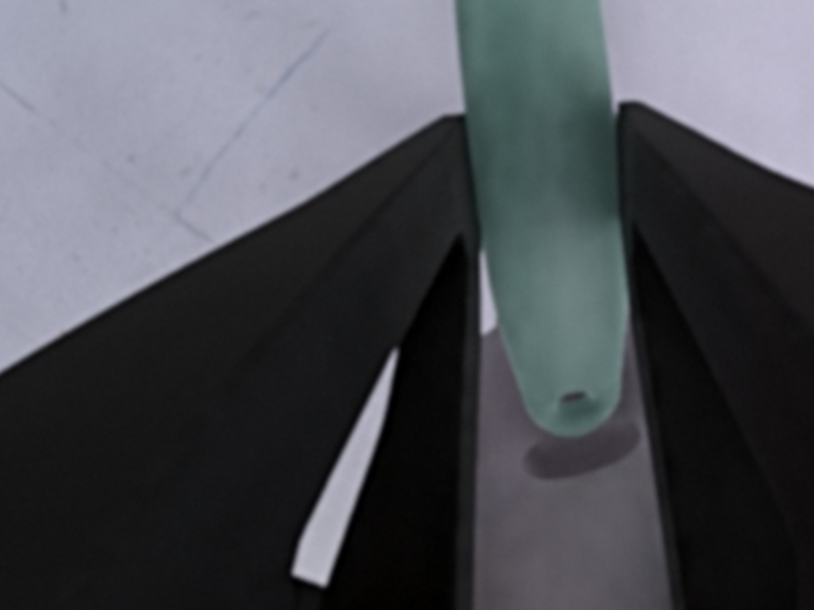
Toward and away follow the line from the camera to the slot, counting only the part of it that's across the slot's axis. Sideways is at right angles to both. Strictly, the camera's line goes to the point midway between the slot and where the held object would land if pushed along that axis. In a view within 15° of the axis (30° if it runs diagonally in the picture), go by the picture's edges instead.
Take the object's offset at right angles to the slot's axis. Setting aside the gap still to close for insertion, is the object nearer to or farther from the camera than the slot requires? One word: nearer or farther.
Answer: farther
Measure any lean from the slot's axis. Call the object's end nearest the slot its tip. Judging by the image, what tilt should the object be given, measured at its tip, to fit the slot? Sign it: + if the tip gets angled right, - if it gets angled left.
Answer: 13°
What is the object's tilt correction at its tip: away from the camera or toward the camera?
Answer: The tip needs 7° away from the camera.
